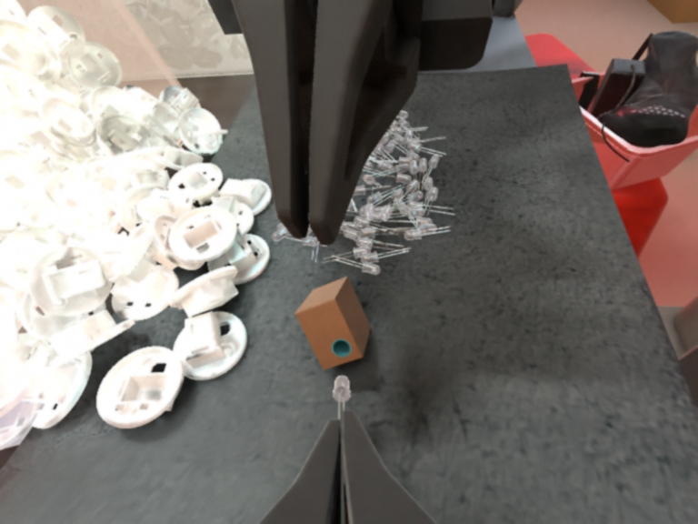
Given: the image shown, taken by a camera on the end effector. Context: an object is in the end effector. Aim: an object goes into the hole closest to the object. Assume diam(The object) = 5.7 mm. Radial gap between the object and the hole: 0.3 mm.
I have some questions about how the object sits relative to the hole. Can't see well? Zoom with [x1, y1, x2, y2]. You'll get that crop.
[270, 310, 410, 450]
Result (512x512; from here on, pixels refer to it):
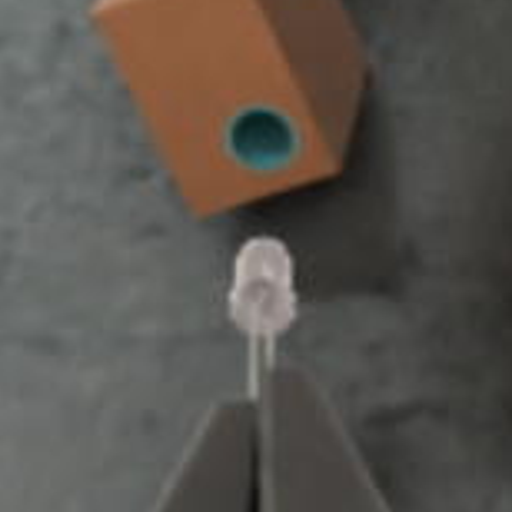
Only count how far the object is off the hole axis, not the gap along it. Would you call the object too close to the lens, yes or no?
No
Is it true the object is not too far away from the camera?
No
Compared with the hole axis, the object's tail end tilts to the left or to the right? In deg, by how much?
9° right
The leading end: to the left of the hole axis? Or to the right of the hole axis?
right
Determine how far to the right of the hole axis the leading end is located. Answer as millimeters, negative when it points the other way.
3.9
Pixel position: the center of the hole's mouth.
[261, 138]
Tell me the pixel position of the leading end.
[264, 250]
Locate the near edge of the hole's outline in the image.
[271, 112]
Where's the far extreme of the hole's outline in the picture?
[252, 164]
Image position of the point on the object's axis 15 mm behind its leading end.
[260, 357]
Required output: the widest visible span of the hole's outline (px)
62
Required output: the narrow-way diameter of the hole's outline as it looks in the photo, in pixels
54
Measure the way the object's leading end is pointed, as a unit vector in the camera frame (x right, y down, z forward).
[0.01, -0.28, 0.96]
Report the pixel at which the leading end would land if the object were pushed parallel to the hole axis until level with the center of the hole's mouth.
[290, 171]
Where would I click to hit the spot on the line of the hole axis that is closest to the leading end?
[232, 214]
